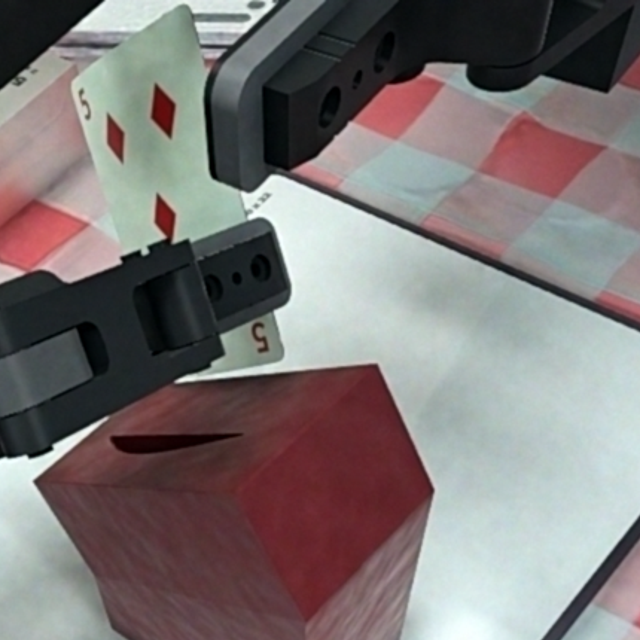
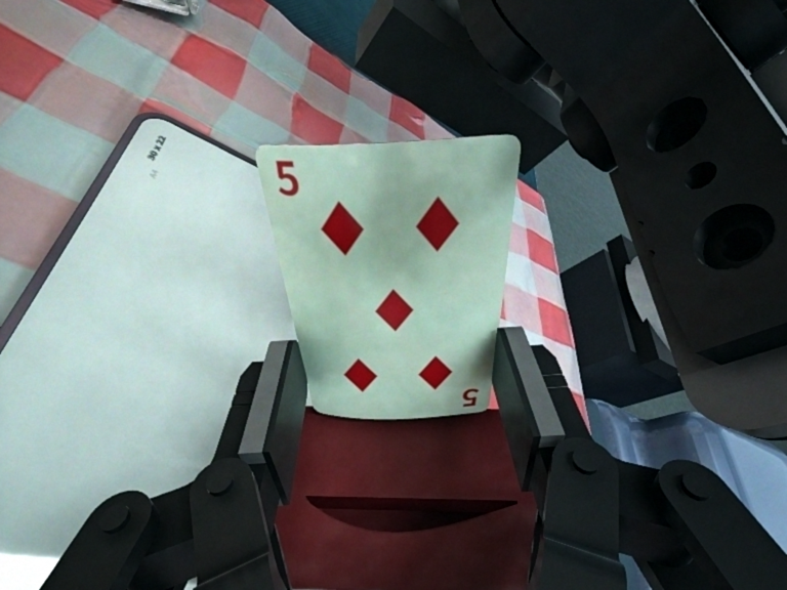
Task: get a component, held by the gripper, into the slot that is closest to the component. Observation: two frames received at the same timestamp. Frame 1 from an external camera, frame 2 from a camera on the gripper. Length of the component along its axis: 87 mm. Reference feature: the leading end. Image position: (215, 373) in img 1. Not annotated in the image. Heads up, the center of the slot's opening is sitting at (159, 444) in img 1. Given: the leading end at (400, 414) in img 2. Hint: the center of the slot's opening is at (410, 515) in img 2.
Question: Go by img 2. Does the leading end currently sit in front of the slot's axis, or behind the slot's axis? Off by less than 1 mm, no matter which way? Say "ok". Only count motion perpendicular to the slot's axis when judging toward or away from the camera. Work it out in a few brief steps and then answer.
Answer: Img 2: leading end at (400, 414), slot at (410, 515)
Img 1: leading end at (215, 373), slot at (159, 444)
Let g be the gap along the axis, d the offset away from img 2's camera, and s the offset to the right in img 2
s ≈ -3.1 mm
In img 2 it looks 28.5 mm out along the axis: 0.22 g + 0.97 d + 0.05 s = 28.5
In img 1 it looks 9.2 mm out along the axis: 0.94 g + 0.16 d - 0.29 s = 9.2
Solving: g = 4.0 mm, d = 28.6 mm
So: behind
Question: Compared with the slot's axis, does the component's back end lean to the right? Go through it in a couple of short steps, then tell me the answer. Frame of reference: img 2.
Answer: Leading end at (400, 414)
50 mm back along its center line: (393, 286)
If it were straight, that would be at (398, 324)
The difference has a component of 5.8 px to the left
At about 4.12 px/mm, that's 5.8 / 4.12 = 1.4 mm
Its back end leans asin(1.4 / 50) = 2° that way, so its leading end points to the right
So: no
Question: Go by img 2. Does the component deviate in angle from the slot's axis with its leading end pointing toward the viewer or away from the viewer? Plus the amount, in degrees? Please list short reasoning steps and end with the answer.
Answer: Leading end at (400, 414)
50 mm back along its center line: (393, 286)
If it were straight, that would be at (398, 324)
The difference has a component of 42.4 px away from the viewer
At about 3.26 px/mm, that's 42.4 / 3.26 = 13.0 mm
Its back end leans asin(13.0 / 50) = 15° that way, so its leading end points toward the viewer
So: 15 degrees toward
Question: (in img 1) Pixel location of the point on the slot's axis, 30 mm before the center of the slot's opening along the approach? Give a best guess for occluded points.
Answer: (104, 348)
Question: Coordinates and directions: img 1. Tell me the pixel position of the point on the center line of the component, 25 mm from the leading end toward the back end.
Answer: (189, 284)
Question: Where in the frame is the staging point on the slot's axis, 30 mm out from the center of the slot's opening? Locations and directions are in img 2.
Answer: (411, 483)
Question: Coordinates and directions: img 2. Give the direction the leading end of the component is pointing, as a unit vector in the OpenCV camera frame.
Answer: [0.04, 0.81, 0.59]
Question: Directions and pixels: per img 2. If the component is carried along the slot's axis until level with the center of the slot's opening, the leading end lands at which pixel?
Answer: (400, 419)
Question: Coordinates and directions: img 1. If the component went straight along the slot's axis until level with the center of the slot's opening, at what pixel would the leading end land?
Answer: (221, 384)
